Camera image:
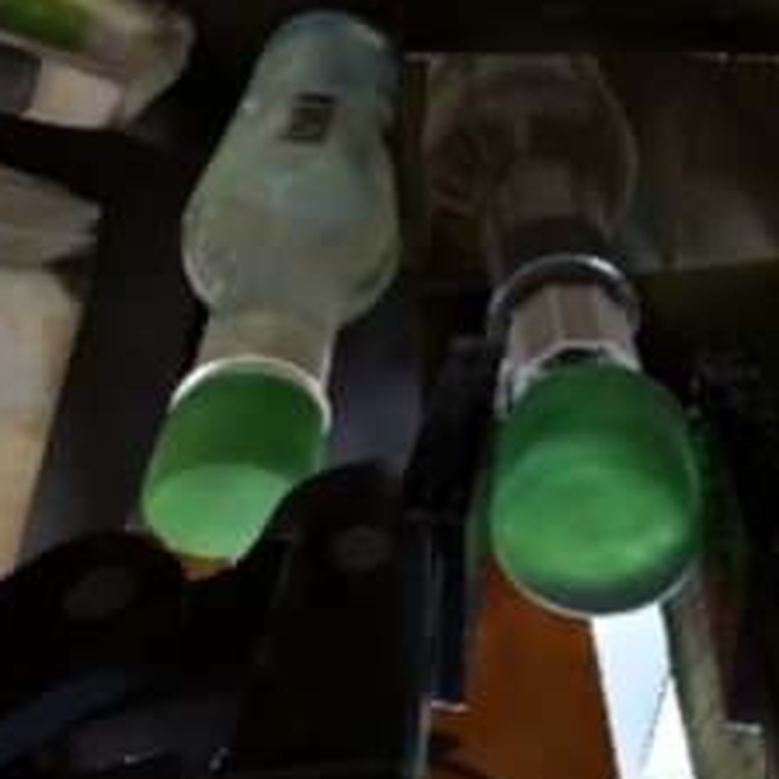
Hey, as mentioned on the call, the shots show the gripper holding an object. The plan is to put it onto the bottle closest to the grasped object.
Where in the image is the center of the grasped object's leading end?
(596, 443)
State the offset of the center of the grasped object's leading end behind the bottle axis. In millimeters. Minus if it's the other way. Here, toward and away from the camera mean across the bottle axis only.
-4.7
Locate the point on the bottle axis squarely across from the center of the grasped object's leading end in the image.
(594, 467)
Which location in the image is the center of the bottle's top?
(577, 388)
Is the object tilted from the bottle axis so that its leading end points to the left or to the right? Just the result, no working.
Right
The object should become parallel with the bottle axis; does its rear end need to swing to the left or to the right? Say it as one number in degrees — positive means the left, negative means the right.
-8
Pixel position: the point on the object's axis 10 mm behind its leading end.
(597, 497)
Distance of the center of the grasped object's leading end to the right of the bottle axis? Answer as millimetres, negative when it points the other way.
+1.1
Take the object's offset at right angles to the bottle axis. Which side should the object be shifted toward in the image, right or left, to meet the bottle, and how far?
Left, 1.1 mm
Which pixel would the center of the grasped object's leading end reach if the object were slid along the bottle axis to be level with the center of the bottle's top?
(579, 365)
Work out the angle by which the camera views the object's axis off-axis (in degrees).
39
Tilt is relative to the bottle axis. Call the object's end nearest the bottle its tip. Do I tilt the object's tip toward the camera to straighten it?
Yes.
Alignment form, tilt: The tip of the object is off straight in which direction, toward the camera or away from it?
The tip is off straight by 13° away from the camera.
